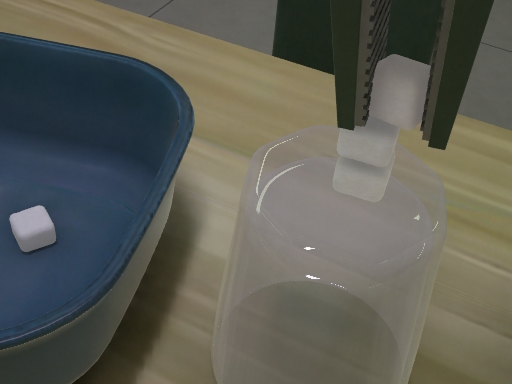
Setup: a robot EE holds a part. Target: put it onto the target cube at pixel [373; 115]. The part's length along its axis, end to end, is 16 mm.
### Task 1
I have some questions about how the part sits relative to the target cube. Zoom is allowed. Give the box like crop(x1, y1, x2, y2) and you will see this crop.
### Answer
crop(290, 0, 470, 180)
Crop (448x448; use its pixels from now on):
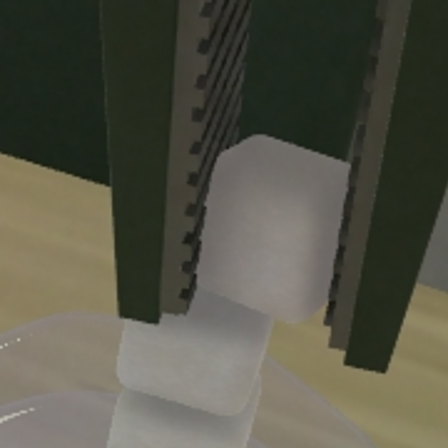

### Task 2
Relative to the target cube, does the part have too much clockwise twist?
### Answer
Yes.

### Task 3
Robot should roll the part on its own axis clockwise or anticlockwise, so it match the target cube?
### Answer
anticlockwise

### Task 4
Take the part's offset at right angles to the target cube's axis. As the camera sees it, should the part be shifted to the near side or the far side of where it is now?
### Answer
the far side

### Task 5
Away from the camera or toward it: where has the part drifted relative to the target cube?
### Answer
Toward it

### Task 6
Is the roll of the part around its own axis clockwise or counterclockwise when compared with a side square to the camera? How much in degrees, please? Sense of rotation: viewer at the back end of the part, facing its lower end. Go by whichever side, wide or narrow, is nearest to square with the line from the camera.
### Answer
26° clockwise

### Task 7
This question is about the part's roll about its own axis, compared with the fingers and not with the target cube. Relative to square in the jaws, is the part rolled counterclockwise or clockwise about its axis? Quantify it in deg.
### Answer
19° clockwise

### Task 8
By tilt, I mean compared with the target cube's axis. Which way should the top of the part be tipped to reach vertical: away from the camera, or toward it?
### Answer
toward
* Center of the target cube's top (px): (208, 287)
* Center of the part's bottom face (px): (265, 290)
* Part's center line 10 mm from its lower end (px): (278, 213)
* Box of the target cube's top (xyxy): [130, 236, 283, 341]
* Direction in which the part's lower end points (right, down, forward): [-0.02, 0.79, 0.61]
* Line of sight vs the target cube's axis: 55°
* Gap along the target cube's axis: 1.9 mm
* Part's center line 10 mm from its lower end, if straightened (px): (284, 218)
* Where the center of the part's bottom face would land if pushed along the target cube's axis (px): (262, 303)
